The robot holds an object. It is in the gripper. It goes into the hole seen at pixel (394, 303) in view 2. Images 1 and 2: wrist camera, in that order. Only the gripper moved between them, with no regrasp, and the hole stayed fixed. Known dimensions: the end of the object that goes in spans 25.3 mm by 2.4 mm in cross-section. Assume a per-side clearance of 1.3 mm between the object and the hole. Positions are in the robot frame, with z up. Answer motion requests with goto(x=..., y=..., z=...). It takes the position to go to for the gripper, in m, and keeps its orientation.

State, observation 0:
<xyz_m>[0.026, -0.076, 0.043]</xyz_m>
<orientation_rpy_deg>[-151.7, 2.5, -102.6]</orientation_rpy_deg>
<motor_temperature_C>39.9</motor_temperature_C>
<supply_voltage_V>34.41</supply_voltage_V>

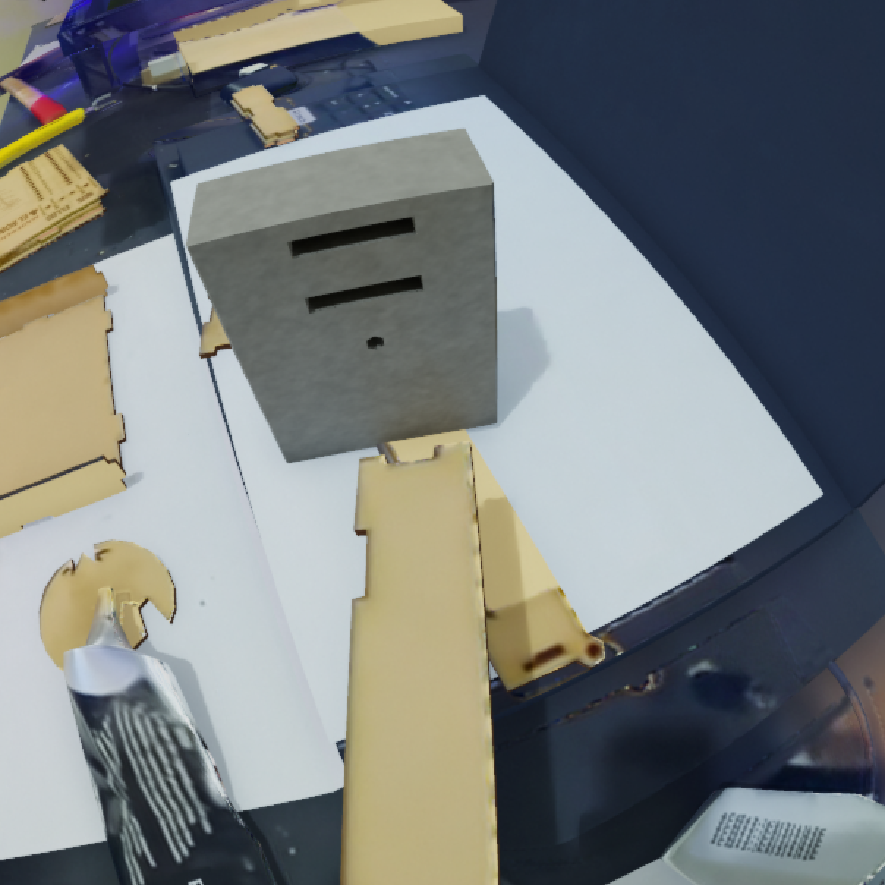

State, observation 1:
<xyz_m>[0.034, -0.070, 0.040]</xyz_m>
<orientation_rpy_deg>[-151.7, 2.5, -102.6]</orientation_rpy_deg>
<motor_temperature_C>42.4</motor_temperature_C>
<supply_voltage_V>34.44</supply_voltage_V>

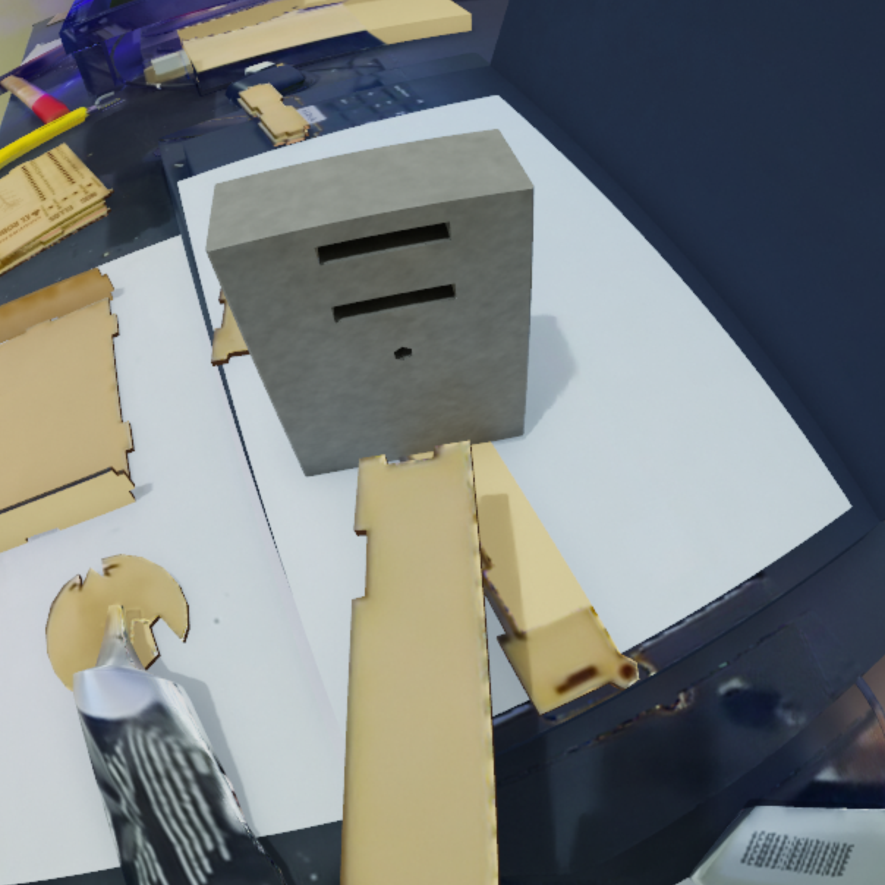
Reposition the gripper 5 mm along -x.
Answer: goto(x=0.029, y=-0.070, z=0.040)
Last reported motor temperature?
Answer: 42.4 C
